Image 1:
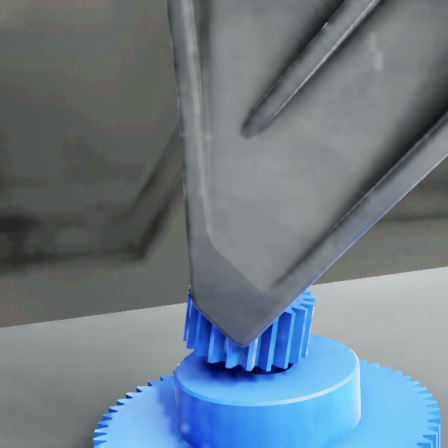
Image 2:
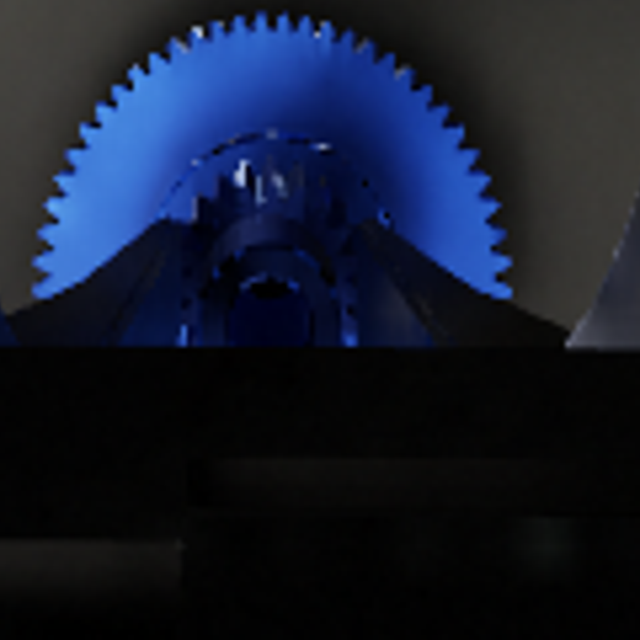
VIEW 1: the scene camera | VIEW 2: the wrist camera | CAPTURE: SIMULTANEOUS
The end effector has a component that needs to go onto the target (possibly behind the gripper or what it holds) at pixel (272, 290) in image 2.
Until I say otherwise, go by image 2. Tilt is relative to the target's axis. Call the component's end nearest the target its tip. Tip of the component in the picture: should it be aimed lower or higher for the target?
lower
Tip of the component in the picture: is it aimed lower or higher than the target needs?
higher
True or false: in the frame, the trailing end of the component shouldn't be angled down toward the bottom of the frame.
True
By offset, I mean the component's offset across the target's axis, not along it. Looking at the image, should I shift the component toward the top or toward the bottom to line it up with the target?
Shift it toward the bottom of the image.
